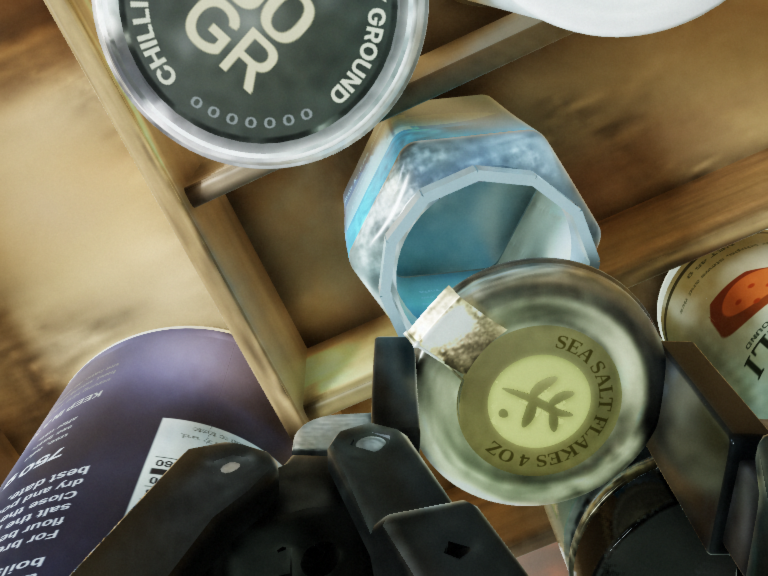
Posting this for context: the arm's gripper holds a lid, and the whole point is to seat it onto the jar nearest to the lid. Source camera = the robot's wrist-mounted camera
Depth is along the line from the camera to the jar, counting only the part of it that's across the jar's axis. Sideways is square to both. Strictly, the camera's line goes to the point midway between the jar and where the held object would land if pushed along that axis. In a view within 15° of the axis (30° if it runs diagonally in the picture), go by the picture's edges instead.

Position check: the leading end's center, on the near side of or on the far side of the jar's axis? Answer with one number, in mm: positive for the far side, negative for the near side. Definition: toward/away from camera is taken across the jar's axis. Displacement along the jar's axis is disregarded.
+18
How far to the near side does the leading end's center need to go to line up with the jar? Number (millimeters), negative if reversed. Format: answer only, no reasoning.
+18
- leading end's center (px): (531, 380)
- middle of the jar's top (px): (490, 279)
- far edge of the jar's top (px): (532, 368)
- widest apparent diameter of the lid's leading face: 263 px
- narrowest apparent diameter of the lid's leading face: 232 px
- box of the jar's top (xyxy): [380, 171, 598, 377]
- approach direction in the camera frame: [-0.05, -0.35, 0.94]
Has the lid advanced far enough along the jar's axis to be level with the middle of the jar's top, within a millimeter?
no
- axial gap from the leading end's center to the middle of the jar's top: 12 mm
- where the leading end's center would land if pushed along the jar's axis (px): (519, 355)
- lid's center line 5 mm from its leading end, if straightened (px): (537, 393)
